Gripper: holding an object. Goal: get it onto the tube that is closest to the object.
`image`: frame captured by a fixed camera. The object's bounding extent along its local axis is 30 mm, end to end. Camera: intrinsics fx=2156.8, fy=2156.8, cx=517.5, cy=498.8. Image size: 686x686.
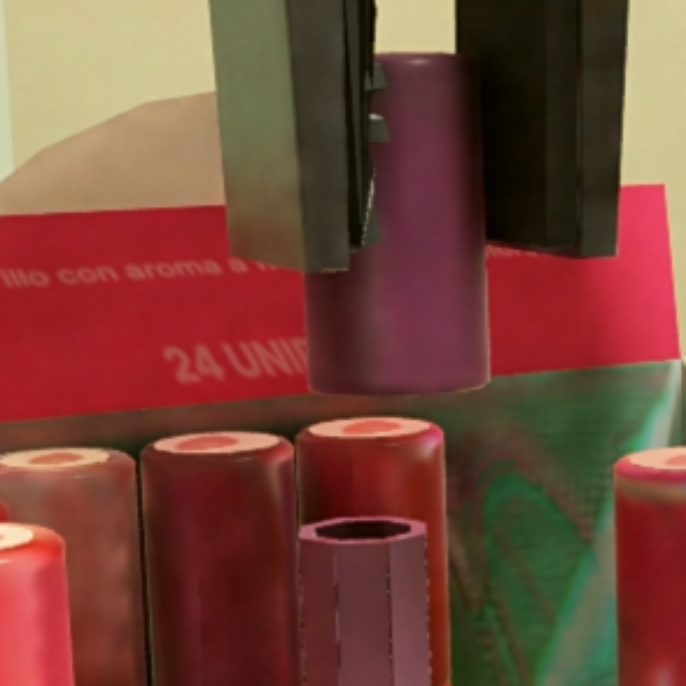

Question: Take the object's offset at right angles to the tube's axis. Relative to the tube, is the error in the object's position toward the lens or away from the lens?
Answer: Toward the lens

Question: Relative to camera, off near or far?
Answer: Near

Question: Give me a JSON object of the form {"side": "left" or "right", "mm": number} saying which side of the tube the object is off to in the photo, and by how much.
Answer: {"side": "right", "mm": 3.9}

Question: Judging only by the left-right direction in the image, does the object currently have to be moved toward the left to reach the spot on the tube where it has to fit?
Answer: Yes

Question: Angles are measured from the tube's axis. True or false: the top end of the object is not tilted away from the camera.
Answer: False

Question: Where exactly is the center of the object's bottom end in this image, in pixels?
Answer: [399, 388]

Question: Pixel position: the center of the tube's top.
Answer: [362, 529]

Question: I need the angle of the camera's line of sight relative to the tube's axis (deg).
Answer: 79 deg

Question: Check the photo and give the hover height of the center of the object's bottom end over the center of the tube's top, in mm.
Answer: 14.2 mm

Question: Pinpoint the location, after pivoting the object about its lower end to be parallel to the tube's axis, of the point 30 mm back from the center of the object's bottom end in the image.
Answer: [387, 58]

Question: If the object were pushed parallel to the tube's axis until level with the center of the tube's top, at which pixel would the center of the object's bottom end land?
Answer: [404, 538]
